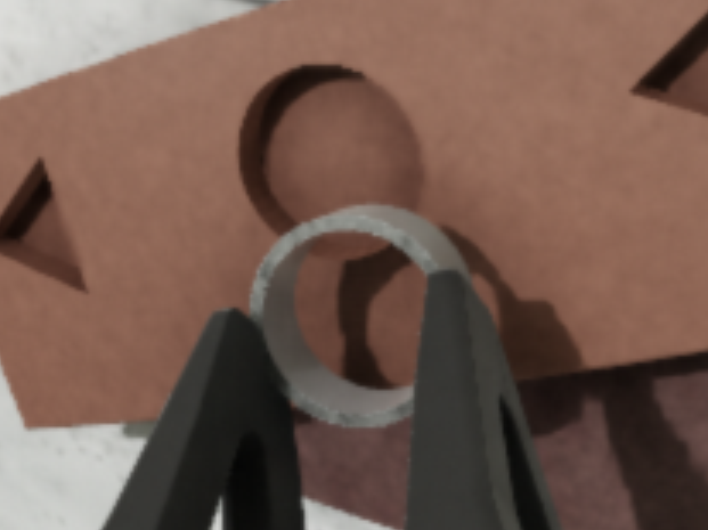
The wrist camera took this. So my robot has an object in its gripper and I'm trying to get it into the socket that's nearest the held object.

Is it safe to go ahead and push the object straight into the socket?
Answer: No. Swing the object's tail end 3 deg left and 10 deg down in the image, pivoting on its leading end. Move the object 1.21 cm left and 1.55 cm up in the image. Then guide it straight in.

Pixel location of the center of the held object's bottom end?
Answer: x=376, y=305

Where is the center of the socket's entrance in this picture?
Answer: x=326, y=164

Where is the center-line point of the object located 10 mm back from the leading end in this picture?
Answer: x=352, y=322

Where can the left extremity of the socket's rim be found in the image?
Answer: x=237, y=154

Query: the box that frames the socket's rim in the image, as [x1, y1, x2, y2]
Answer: [238, 63, 422, 260]

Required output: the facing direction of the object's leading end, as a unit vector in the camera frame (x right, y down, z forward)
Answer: [0.31, -0.06, 0.95]

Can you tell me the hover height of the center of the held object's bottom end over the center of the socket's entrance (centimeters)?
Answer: 1.12

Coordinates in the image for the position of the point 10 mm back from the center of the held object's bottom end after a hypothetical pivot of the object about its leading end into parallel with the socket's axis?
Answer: x=347, y=334

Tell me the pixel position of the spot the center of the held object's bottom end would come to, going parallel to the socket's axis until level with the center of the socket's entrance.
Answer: x=405, y=276

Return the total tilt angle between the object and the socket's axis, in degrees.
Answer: 10
